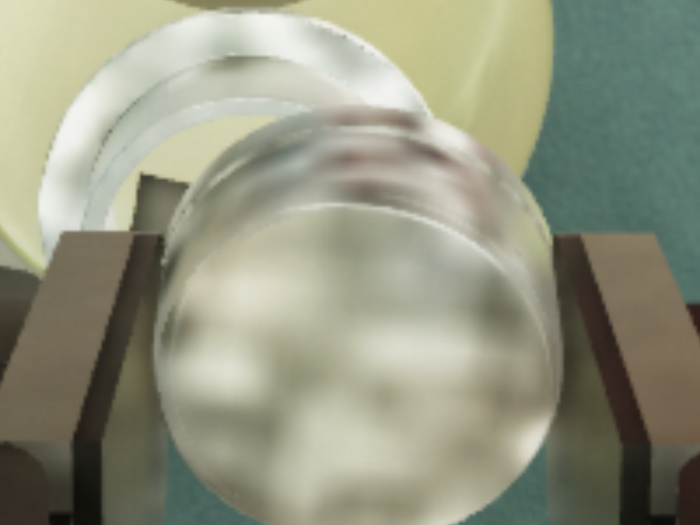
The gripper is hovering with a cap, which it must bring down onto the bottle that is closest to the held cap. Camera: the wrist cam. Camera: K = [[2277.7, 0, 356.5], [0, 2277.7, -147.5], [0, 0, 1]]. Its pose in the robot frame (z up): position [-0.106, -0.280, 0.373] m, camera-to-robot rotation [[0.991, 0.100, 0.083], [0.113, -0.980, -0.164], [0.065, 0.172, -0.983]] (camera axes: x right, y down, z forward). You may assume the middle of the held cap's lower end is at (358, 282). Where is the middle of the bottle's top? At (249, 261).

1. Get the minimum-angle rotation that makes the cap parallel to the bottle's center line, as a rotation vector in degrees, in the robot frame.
[-10, 3, 0]

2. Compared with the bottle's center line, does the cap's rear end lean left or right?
Left

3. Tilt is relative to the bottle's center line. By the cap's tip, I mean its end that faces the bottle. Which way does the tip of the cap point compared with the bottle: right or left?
Right

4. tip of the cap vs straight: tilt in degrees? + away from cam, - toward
-9°

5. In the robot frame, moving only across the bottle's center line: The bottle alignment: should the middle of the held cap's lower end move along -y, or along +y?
-y

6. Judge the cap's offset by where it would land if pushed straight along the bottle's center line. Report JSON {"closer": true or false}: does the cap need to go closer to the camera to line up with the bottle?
{"closer": true}

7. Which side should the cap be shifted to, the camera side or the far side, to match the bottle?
The camera side, 0.8 mm.

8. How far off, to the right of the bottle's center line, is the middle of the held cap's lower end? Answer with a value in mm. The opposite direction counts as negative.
7.5

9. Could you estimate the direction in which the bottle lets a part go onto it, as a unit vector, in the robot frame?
[0.00, 0.00, -1.00]

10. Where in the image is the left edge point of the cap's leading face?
(161, 298)

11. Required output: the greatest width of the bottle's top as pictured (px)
343 px

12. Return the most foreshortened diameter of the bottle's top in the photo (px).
325 px

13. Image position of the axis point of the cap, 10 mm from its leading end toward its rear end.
(357, 360)

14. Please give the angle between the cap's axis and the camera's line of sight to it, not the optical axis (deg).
30°

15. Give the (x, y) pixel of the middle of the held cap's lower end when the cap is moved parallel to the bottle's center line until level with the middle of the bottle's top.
(354, 258)
